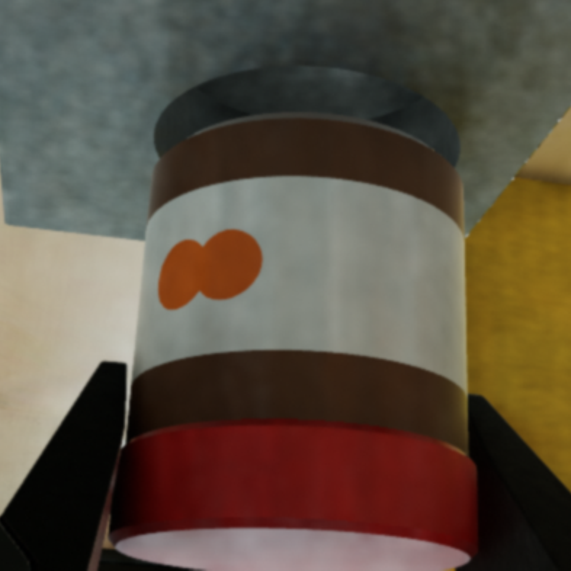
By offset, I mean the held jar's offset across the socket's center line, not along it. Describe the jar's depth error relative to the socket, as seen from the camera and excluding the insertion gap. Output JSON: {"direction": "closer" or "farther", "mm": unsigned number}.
{"direction": "closer", "mm": 2.9}
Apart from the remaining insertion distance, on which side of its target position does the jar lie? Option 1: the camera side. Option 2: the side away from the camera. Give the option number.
1
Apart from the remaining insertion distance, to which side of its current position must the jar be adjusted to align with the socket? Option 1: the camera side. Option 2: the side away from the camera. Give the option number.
2
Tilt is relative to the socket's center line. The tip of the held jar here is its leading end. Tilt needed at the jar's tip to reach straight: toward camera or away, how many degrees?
Away, 2°
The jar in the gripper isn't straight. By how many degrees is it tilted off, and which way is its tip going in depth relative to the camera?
2°, tip toward the camera
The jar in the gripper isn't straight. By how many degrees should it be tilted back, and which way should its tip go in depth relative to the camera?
2°, tip away from the camera
